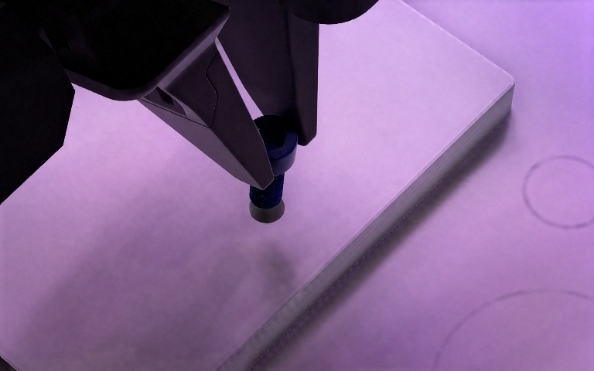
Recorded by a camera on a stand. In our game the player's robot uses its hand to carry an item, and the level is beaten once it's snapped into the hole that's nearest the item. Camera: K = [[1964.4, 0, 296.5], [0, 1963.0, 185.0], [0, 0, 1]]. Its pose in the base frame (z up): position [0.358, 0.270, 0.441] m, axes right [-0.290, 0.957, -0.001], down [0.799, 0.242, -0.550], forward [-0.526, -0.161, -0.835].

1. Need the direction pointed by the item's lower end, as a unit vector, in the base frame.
[-0.04, -0.09, -1.00]
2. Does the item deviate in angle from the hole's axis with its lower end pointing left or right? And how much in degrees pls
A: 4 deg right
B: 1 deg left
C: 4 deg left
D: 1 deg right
C
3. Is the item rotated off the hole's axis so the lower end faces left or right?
left
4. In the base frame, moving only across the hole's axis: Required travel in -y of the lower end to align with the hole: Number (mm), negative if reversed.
0.8
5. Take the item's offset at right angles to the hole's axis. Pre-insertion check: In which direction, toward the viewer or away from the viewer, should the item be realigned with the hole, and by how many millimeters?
Away from the viewer, 3.1 mm
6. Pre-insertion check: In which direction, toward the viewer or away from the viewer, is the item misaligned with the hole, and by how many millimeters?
Toward the viewer, 3.1 mm
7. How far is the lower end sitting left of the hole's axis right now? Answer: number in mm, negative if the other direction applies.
0.2
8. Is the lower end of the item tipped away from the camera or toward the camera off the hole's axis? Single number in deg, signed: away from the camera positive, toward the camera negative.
4
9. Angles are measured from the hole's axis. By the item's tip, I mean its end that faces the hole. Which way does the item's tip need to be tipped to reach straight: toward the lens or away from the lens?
Toward the lens, by 4°.
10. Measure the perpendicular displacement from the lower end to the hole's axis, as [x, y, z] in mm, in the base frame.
[-3.0, -0.8, 0.0]
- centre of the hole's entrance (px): [266, 207]
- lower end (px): [265, 195]
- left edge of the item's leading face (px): [249, 195]
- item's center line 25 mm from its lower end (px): [272, 144]
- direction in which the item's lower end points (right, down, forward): [-0.08, 0.49, 0.87]
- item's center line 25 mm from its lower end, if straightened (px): [264, 138]
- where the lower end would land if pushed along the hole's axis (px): [266, 218]
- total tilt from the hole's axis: 6 deg
